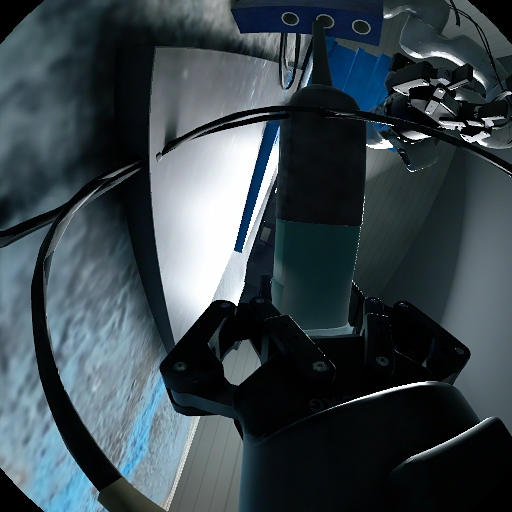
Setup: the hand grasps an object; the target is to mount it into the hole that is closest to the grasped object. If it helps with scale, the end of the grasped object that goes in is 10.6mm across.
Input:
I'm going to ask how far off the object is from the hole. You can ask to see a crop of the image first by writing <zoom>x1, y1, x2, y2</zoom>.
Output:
<zoom>260, 0, 360, 100</zoom>
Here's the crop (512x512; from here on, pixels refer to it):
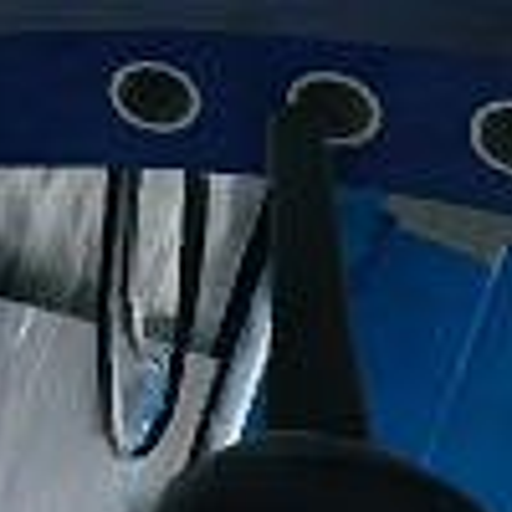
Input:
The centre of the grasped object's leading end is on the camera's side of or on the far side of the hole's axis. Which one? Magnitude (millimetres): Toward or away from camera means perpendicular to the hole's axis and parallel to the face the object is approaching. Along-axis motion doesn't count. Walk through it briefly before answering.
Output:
Leading end at (295, 118), hole at (333, 109)
Gap along the axis ≈ 5.6 mm
Pushed straight in, it lands at (302, 102)
Its miss has a component of 4.3 px away from the camera
Scale that way ≈ 5.16 px/mm
Offset = 4.3 / 5.16 = 0.8 mm
=> far side, 0.8 mm
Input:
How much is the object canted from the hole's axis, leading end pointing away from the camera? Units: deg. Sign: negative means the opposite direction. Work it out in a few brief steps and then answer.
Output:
Leading end at (295, 118)
50 mm back along its center line: (314, 387)
If it were straight, that would be at (216, 298)
The difference has a component of 65.1 px away from the camera
At about 5.6 px/mm, that's 65.1 / 5.6 = 11.6 mm
Its rear end leans asin(11.6 / 50) = 13° that way, so its leading end points towards the camera
=> -13
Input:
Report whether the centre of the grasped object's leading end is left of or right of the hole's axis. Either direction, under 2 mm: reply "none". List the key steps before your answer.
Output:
Leading end at (295, 118), hole at (333, 109)
Gap along the axis ≈ 5.6 mm
Pushed straight in, it lands at (302, 102)
Its miss has a component of 30.5 px left
Scale that way ≈ 7.2 px/mm
Offset = 30.5 / 7.2 = 4.2 mm
=> left
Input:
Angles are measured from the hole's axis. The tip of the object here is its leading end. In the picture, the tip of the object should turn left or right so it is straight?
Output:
right
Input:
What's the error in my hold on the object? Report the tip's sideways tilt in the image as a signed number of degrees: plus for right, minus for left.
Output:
-18°
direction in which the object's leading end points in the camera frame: [0.03, -0.96, -0.27]
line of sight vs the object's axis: 47°
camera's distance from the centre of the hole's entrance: 19.8 cm
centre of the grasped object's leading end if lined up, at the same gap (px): (326, 125)
